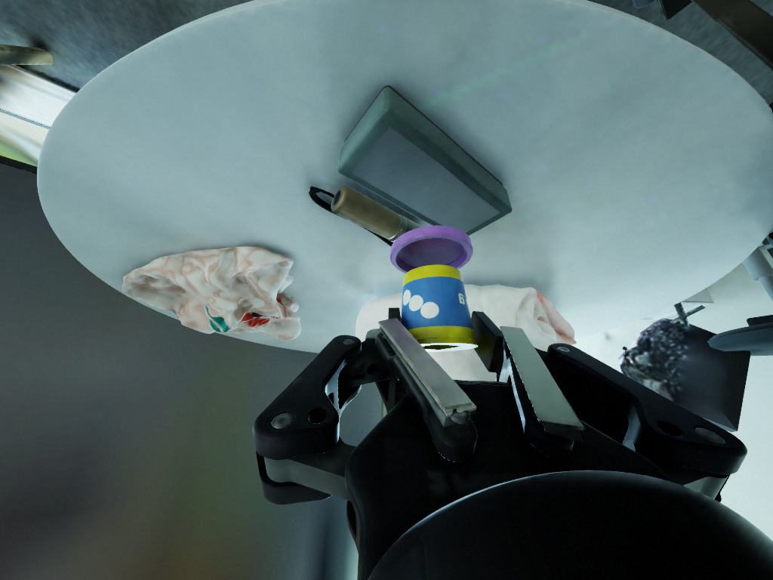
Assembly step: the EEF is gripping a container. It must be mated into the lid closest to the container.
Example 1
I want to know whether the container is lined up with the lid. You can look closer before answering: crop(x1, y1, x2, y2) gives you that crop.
crop(330, 210, 490, 370)
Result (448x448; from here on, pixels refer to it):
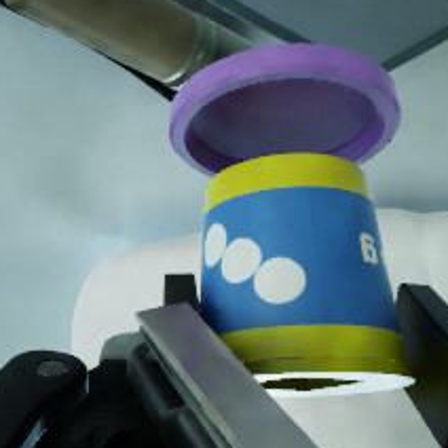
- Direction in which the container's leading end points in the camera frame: [-0.01, -0.94, 0.33]
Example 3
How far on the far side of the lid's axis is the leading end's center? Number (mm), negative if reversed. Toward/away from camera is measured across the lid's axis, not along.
12.7
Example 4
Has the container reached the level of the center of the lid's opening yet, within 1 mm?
No
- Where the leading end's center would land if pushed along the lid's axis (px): (283, 163)
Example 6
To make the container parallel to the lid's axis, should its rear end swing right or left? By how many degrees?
1 deg left
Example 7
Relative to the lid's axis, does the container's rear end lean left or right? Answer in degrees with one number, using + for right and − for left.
1
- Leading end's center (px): (284, 185)
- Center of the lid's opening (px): (281, 136)
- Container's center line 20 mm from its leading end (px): (290, 266)
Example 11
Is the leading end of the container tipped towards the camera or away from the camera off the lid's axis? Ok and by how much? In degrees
5 deg towards
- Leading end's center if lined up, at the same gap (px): (283, 159)
